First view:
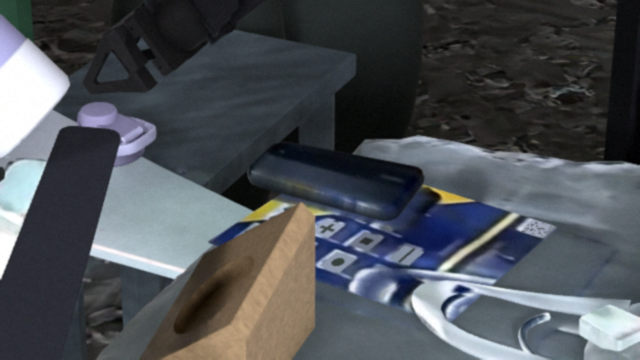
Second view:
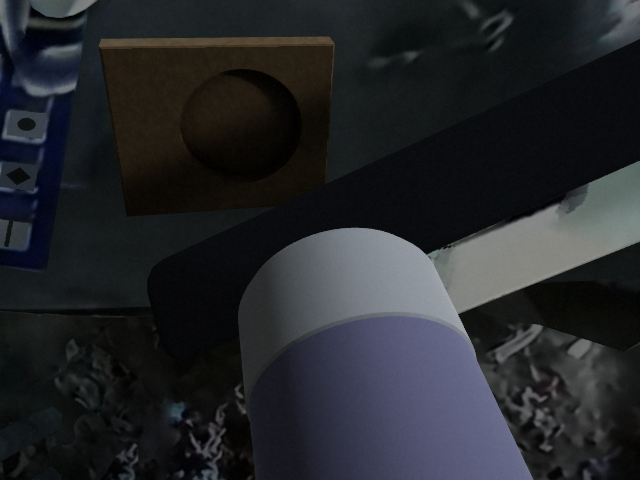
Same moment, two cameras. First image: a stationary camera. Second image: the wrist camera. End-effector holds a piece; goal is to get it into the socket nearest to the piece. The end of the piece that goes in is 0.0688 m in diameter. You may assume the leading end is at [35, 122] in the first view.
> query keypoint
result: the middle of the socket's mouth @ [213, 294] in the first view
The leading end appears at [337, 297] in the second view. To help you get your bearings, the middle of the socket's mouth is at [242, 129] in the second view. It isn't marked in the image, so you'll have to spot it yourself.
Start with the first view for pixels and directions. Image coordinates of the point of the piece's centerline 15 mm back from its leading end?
[18, 105]

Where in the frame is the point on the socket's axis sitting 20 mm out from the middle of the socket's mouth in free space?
[193, 273]

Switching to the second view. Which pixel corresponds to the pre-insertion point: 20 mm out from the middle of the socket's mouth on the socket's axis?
[245, 144]

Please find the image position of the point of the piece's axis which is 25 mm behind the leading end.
[353, 354]

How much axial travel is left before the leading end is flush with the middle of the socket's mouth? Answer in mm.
165 mm

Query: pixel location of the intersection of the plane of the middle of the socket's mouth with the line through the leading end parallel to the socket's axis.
[269, 112]

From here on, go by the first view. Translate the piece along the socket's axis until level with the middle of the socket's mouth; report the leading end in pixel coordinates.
[213, 305]

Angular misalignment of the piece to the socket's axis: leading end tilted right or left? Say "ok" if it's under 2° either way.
right

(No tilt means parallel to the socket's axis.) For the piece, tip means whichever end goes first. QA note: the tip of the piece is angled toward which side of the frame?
Right

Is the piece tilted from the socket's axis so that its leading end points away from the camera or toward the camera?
toward

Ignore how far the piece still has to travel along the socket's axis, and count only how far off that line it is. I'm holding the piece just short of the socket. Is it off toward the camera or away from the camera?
It's off toward the camera.

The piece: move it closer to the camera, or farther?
Farther

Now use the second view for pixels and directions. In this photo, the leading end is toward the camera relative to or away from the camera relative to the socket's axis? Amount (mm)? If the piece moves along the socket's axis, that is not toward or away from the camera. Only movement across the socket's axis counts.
5 mm toward

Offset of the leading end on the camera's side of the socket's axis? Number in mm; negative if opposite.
5
